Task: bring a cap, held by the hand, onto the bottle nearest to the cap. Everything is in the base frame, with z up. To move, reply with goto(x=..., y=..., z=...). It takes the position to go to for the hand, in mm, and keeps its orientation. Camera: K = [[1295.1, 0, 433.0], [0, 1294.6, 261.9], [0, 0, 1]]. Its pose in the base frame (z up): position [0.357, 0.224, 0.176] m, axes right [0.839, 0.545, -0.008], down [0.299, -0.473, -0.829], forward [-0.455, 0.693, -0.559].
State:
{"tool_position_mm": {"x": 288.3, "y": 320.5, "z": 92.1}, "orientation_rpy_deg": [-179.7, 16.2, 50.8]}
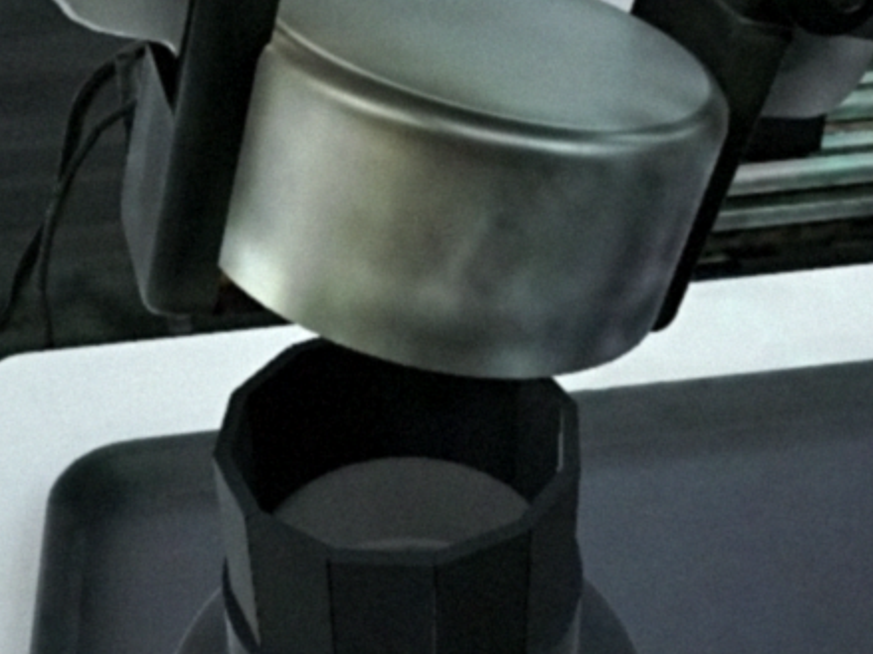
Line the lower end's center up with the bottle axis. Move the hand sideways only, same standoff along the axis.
goto(x=283.7, y=320.5, z=92.1)

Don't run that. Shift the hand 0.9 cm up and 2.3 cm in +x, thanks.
goto(x=311.3, y=320.5, z=101.1)
